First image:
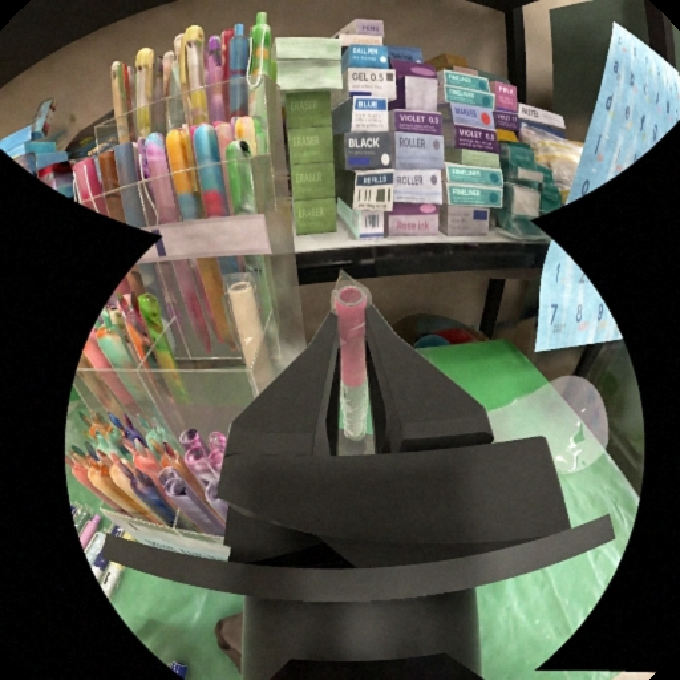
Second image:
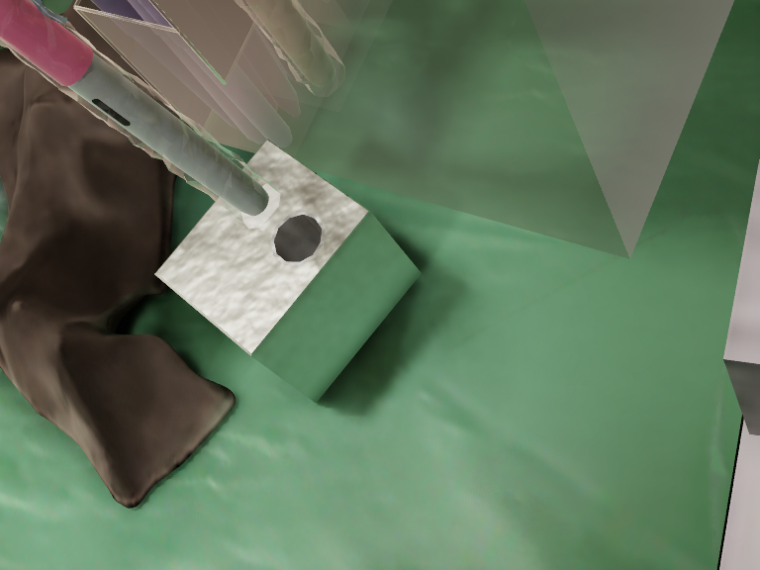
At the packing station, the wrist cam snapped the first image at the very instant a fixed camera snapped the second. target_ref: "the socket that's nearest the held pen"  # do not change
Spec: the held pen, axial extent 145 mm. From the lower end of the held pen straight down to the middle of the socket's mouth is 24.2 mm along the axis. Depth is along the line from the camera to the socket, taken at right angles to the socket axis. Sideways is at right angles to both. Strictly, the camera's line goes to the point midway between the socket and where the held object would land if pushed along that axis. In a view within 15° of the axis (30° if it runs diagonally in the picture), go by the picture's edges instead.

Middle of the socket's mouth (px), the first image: [355, 446]
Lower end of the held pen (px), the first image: [355, 431]
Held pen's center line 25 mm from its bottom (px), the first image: [354, 417]
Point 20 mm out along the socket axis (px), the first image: [355, 431]
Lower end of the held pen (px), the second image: [260, 205]
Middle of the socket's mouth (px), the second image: [297, 238]
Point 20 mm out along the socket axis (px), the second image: [273, 213]
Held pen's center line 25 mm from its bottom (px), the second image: [208, 166]
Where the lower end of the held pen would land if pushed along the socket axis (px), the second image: [290, 235]
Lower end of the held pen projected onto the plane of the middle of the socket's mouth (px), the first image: [355, 449]

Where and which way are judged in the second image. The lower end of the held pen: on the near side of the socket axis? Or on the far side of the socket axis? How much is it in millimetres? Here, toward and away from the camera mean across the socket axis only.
Far side, 2.8 mm

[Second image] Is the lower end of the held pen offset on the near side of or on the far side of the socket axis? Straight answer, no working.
Far side

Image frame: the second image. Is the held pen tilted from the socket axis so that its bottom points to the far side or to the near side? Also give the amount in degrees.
Near side, 16°

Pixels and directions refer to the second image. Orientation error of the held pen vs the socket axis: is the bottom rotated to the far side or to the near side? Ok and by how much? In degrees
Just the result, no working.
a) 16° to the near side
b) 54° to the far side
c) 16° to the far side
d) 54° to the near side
a

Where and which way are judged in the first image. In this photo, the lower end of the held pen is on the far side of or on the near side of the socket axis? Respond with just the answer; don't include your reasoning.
Near side

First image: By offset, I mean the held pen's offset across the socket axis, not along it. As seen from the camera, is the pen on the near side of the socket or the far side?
near
